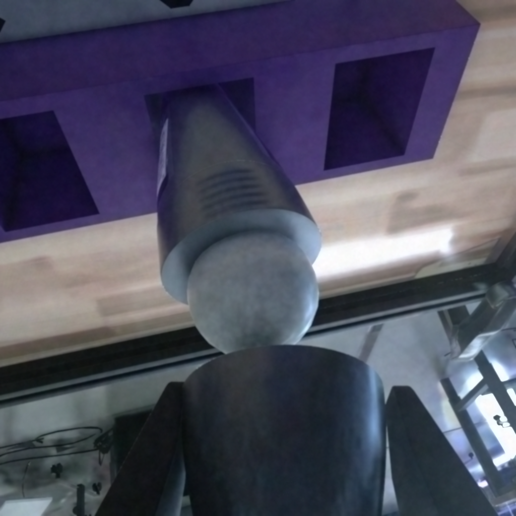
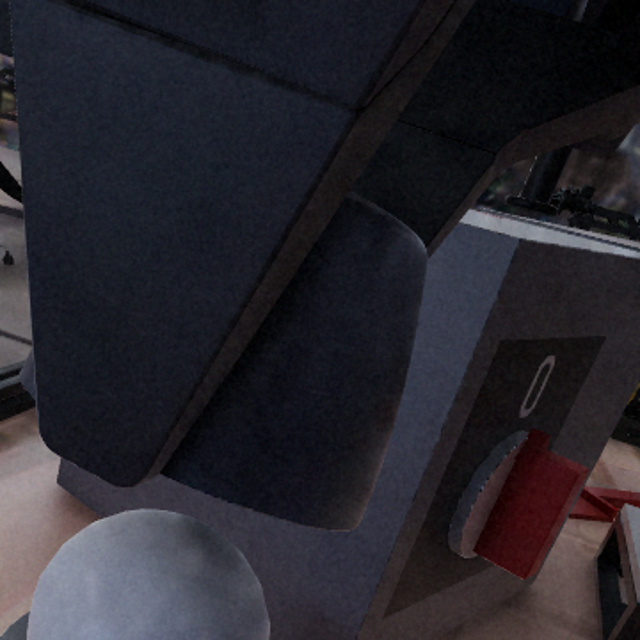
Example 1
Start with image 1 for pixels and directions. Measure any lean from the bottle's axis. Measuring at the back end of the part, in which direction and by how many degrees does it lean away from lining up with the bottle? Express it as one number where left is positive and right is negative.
+12°
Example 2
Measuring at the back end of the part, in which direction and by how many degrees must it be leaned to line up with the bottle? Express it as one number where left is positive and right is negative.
-12°
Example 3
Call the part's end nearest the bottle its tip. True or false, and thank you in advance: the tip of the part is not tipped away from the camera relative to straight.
False
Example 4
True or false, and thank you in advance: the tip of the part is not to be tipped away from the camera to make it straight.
True
